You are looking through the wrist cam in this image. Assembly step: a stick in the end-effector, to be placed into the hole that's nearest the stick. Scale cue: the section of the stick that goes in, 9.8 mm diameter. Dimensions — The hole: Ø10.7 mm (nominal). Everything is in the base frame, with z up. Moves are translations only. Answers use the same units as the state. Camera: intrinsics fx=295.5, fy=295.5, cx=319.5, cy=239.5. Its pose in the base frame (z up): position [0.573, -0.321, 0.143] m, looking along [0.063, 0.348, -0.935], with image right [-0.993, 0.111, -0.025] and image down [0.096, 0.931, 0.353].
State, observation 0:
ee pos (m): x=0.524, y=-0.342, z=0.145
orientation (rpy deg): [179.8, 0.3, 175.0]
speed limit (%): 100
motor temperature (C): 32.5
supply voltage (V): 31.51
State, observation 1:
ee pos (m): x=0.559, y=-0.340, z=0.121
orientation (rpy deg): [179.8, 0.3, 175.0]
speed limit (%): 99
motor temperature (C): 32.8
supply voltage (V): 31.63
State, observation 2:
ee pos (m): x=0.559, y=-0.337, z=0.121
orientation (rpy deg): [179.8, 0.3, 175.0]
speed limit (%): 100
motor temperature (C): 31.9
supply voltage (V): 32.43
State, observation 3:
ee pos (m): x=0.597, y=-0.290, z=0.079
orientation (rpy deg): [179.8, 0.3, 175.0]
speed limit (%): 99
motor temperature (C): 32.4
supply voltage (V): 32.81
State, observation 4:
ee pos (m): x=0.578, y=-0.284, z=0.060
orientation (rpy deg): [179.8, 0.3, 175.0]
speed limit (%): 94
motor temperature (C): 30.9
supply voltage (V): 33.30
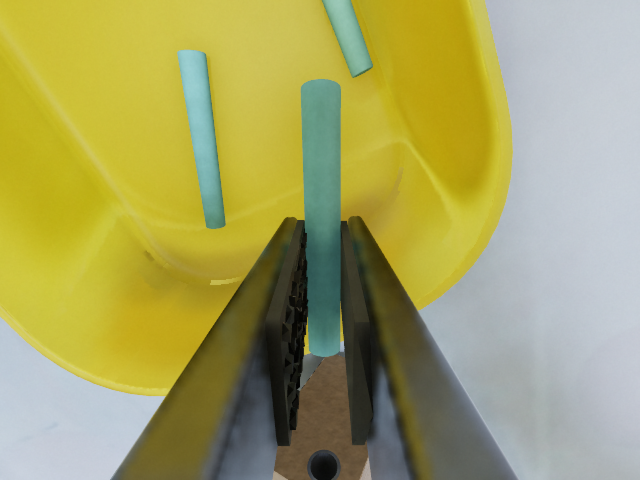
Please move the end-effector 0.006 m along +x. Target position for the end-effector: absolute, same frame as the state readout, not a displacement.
x=0.584, y=-0.284, z=0.060

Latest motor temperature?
30.9 C
